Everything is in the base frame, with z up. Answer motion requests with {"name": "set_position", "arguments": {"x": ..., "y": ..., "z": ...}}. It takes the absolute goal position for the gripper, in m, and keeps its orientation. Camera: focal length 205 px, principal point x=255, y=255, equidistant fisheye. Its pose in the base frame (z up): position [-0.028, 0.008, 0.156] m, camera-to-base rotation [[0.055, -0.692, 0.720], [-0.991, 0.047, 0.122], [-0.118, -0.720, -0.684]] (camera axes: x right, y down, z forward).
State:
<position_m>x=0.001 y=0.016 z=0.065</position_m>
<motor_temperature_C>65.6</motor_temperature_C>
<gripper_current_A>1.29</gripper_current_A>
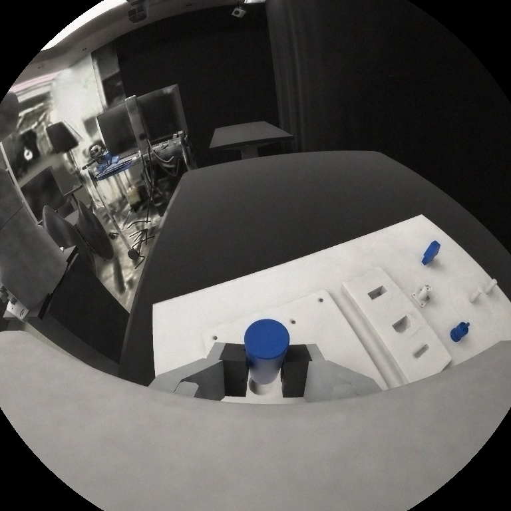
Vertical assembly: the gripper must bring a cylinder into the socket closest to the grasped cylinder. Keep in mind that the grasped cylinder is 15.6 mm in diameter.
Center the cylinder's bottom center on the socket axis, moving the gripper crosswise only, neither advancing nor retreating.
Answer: {"name": "set_position", "arguments": {"x": -0.001, "y": 0.020, "z": 0.065}}
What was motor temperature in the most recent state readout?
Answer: 65.6 C
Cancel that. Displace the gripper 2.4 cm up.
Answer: {"name": "set_position", "arguments": {"x": 0.001, "y": 0.016, "z": 0.089}}
